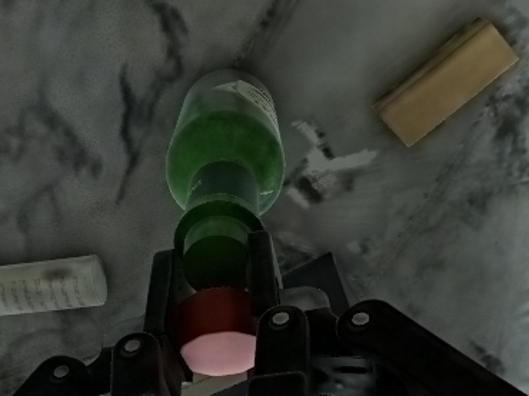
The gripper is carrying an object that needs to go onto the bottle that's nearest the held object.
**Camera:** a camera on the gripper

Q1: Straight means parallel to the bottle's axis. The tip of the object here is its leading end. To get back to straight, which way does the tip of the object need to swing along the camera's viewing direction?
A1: Away from the camera
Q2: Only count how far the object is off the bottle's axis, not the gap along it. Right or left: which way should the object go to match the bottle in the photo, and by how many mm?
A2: Left, 1.1 mm
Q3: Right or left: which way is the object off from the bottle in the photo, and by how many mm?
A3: Right, 1.1 mm
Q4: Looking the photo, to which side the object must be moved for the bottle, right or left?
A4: Left
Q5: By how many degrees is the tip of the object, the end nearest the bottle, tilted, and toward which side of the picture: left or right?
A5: 6.8° to the left
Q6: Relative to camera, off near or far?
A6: Far
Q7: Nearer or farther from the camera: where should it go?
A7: nearer
